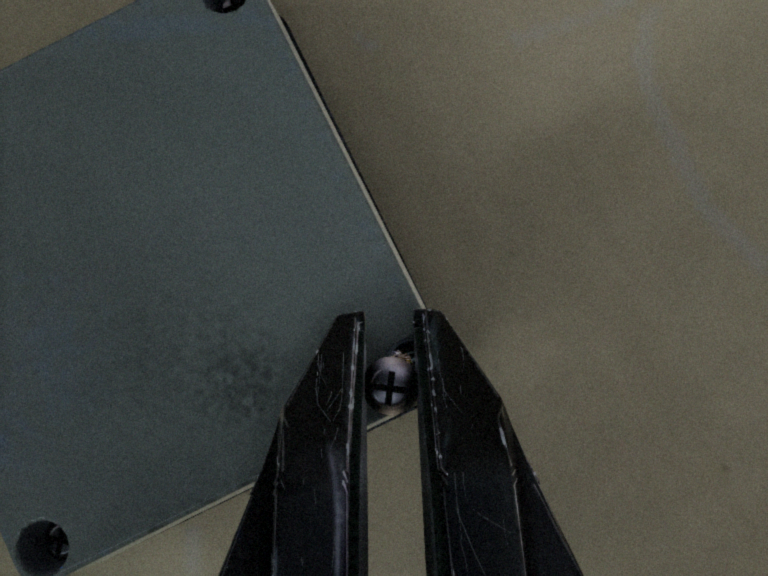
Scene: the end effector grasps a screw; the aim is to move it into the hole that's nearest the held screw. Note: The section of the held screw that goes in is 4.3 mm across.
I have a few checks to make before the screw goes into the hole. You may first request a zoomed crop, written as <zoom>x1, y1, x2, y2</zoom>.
<zoom>360, 310, 480, 430</zoom>
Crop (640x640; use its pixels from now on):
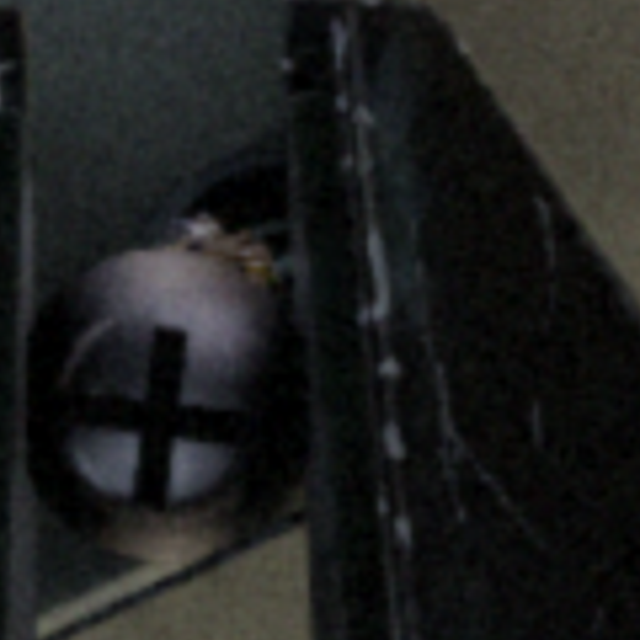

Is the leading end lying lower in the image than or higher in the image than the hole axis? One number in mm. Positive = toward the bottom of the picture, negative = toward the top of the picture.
-0.2

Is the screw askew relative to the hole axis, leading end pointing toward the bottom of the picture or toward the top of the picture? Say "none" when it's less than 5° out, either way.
up

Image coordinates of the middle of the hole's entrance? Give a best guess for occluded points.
[271, 292]

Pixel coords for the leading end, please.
[207, 285]

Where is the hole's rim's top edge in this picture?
[270, 147]

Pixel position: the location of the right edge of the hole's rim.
[416, 292]

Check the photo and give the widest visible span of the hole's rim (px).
290

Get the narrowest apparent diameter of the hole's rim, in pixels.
283

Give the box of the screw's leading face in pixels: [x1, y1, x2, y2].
[133, 210, 282, 360]

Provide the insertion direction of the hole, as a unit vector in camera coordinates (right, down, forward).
[0.07, 0.10, 0.99]

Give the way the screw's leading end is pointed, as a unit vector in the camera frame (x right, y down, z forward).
[0.06, -0.04, 1.00]

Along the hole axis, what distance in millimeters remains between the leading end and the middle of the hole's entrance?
Hard to tell when looking along the axis: about 0 to 12 mm. A side view would help.

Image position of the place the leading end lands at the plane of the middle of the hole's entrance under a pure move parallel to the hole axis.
[209, 285]
